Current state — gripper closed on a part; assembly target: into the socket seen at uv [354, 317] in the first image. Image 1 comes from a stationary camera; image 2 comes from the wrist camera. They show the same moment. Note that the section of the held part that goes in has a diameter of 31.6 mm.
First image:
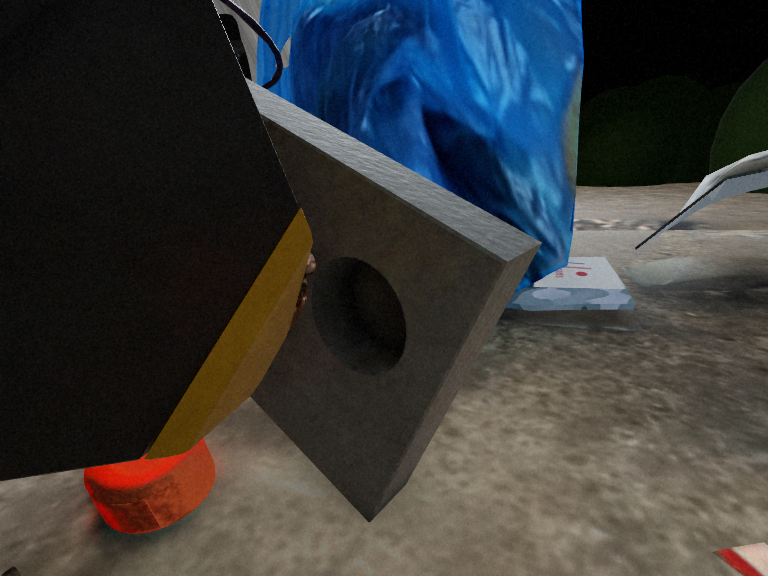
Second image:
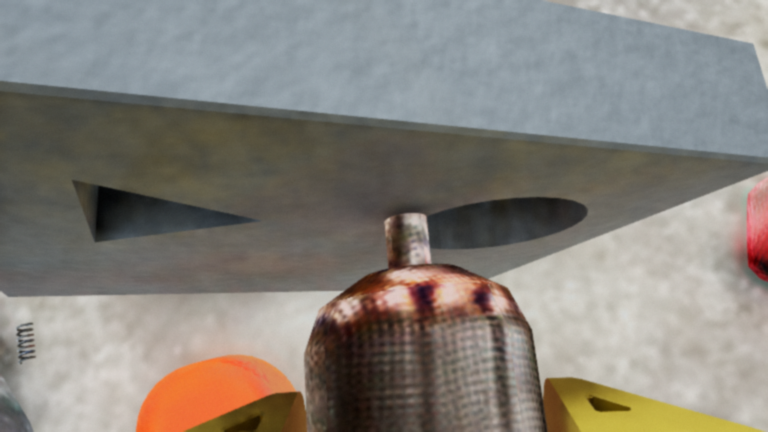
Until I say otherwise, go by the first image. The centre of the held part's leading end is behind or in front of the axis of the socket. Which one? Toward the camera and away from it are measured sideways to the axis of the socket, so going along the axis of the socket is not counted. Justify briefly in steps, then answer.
The first image: leading end at [307, 262], socket at [354, 317]
The second image: leading end at [405, 219], socket at [492, 227]
Let g be the gap along the axis, d the offset away from the first image's camera, and s the offset downward in the first image
s ≈ -19.0 mm
In the first image it looks 5.4 mm out along the axis: 0.73 g + 0.67 d + 0.08 s = 5.4
In the second image it looks -13.7 mm across the axis (right is positive): -0.97 d + 0.25 s = -13.7
Solving: g = 1.0 mm, d = 9.2 mm
Final answer: Behind

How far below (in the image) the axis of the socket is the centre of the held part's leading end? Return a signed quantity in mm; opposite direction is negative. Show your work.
Leading end at [307, 262], socket at [354, 317]
Gap along the axis ≈ 0.8 mm
Pushed straight in, it lands at [309, 261]
Its miss has a component of 68.7 px toward the top of the picture
Scale that way ≈ 3.62 px/mm
Offset = 68.7 / 3.62 = 19.0 mm
Final answer: -19.0

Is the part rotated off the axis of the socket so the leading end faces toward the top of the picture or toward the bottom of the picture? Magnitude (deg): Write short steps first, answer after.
Leading end at [307, 262]
10 mm back along its center line: [278, 270]
If it were straight, that would be at [278, 270]
The difference has a component of 0.1 px toward the top of the picture
At about 3.81 px/mm, that's 0.1 / 3.81 = 0.0 mm
Its rear end leans asin(0.0 / 10) = 0° that way
Final answer: 0 degrees

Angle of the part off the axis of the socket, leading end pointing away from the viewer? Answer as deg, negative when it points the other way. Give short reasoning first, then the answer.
Leading end at [307, 262]
10 mm back along its center line: [278, 270]
If it were straight, that would be at [278, 270]
The difference has a component of 0.3 px away from the viewer
At about 2.28 px/mm, that's 0.3 / 2.28 = 0.1 mm
Its rear end leans asin(0.1 / 10) = 1° that way, so its leading end points toward the viewer
Final answer: -1
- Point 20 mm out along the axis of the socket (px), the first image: [298, 344]
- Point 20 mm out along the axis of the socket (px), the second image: [508, 336]
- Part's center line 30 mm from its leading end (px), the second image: [421, 412]
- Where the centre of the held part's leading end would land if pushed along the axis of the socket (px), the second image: [405, 214]
